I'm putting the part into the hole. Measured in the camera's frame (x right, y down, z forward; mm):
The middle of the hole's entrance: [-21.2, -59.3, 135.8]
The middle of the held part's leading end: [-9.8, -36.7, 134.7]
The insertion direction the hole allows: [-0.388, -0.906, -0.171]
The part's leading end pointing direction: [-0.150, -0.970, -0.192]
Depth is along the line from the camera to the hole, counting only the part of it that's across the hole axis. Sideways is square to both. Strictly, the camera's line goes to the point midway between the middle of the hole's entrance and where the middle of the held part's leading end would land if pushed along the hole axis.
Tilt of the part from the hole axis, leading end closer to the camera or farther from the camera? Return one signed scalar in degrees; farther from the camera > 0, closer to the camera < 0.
-1.1
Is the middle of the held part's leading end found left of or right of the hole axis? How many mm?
Right, 2 mm
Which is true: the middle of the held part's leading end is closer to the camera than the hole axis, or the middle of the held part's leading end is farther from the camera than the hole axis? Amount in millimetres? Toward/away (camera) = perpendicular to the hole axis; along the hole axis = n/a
Closer, 5 mm
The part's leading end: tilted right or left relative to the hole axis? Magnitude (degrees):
Right, 14.2°
